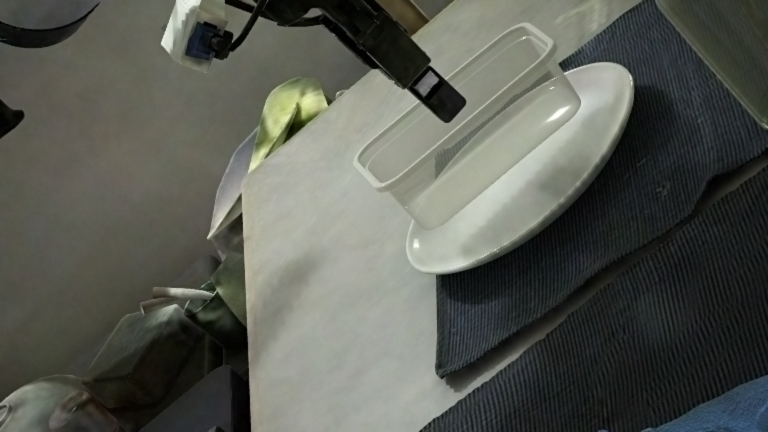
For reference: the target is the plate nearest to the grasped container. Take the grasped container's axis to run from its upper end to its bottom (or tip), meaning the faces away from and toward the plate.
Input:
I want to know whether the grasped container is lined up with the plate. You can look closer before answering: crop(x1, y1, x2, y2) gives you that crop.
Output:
crop(360, 0, 730, 370)
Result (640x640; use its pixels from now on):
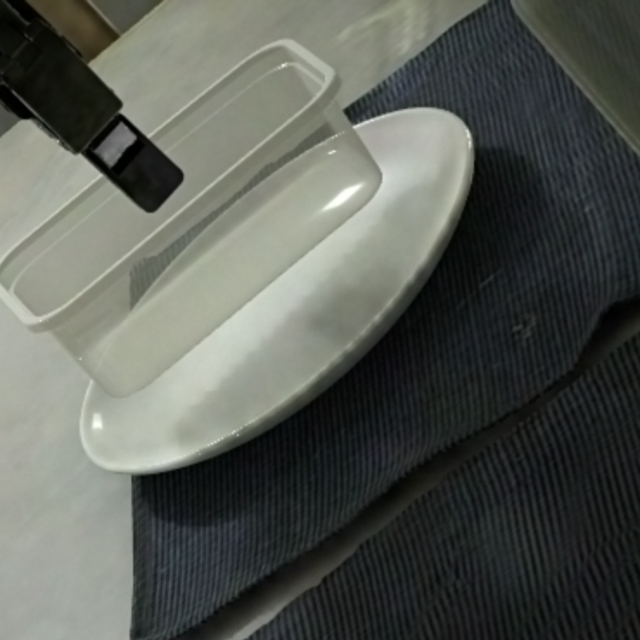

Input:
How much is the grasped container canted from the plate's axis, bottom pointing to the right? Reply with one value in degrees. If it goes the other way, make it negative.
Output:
-5

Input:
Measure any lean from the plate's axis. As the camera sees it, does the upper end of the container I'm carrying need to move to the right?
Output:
No

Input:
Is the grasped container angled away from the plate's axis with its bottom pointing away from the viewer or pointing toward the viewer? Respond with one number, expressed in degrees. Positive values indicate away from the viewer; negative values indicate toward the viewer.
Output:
-1

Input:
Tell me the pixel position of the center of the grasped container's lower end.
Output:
(233, 272)

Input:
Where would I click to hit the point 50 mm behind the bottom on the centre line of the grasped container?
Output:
(158, 176)

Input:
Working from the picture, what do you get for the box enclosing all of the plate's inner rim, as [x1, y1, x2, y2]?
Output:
[92, 113, 461, 461]

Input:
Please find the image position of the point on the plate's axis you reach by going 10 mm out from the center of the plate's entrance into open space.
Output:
(257, 267)

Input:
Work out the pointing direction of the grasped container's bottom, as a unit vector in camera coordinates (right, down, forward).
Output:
[0.59, 0.73, 0.33]

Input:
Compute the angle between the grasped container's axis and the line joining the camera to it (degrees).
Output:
70 degrees

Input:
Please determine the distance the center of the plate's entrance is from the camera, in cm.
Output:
153.1 cm

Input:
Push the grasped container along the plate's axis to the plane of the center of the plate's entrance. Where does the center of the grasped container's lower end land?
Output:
(257, 298)

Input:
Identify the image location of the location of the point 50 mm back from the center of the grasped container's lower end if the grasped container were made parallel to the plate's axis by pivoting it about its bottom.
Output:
(151, 184)

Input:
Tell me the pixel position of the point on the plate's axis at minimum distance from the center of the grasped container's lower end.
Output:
(249, 258)
